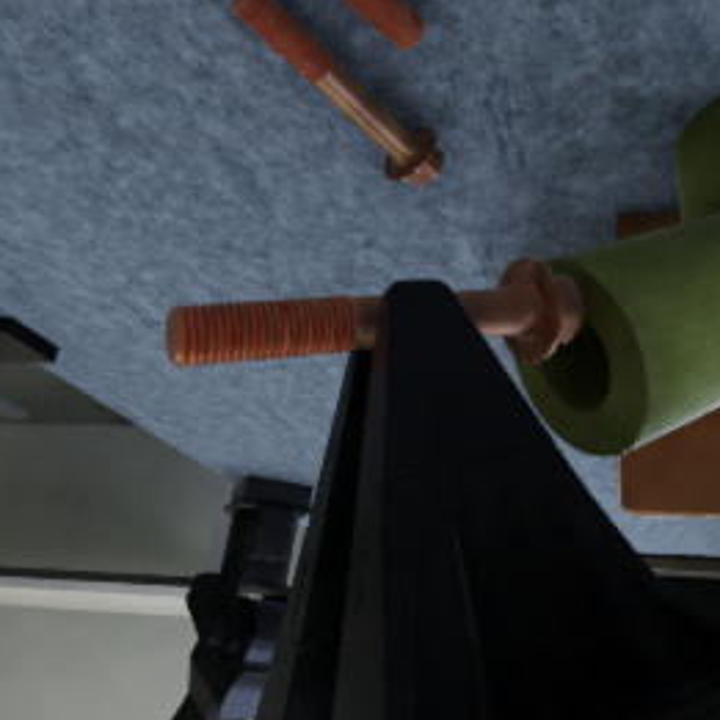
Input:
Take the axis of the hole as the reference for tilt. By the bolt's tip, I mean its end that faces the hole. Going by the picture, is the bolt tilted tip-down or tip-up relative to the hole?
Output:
tip-down
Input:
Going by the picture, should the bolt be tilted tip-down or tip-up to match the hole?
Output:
tip-up
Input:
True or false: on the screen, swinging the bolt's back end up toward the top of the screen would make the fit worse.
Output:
True
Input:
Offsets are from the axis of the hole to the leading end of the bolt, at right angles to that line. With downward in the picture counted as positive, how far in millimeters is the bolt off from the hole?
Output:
-10.6 mm
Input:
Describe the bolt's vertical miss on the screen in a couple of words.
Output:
Too far up
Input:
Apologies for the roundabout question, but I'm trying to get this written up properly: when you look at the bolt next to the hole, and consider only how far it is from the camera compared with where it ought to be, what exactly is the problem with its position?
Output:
It's too close to the camera
